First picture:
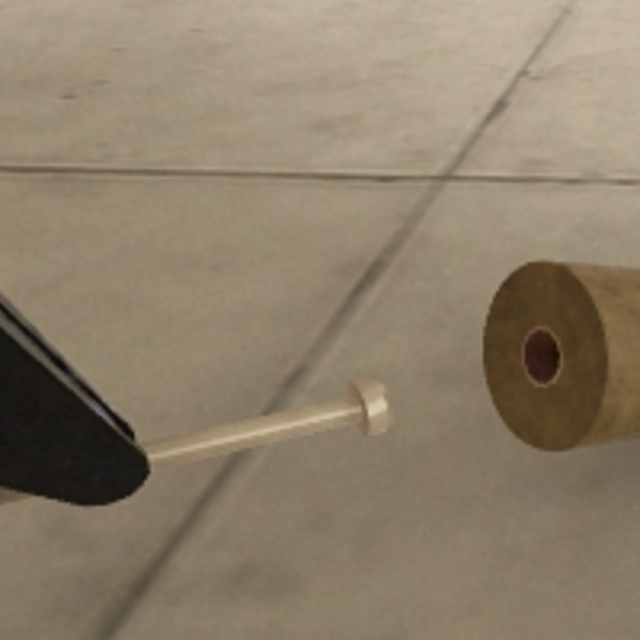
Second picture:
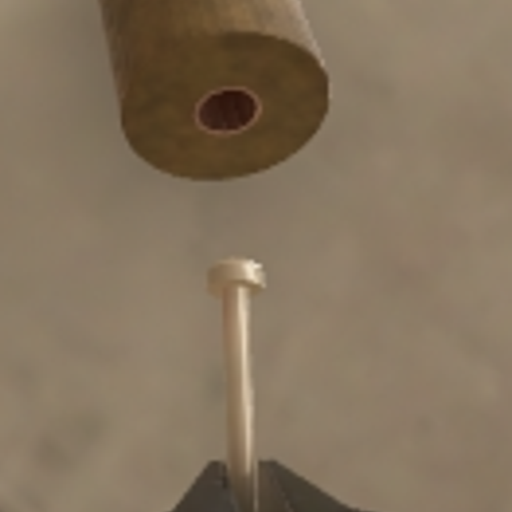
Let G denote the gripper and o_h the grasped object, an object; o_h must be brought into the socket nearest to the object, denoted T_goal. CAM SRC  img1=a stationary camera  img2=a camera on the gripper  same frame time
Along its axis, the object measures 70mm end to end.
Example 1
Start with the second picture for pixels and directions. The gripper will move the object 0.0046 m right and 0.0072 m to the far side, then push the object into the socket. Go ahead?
No. That move goes the wrong way. Tilt the object's tail end 10° right and 13° to the near side, pivoting on its leading end. Move the object 0.0046 m right and 0.0072 m to the near side. Then slide it straight in.
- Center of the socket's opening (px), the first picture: x=541, y=356
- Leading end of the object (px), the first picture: x=384, y=403
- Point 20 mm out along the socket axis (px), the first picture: x=426, y=361
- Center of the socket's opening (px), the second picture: x=227, y=111
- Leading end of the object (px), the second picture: x=233, y=266
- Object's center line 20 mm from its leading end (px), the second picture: x=239, y=404
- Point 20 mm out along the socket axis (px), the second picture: x=255, y=212
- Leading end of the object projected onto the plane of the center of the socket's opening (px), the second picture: x=205, y=150
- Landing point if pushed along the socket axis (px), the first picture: x=519, y=392
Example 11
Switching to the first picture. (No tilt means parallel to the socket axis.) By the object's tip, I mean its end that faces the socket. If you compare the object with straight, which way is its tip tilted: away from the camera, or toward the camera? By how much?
Toward the camera, 13 degrees
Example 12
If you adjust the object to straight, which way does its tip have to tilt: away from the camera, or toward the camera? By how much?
Away from the camera, 13 degrees
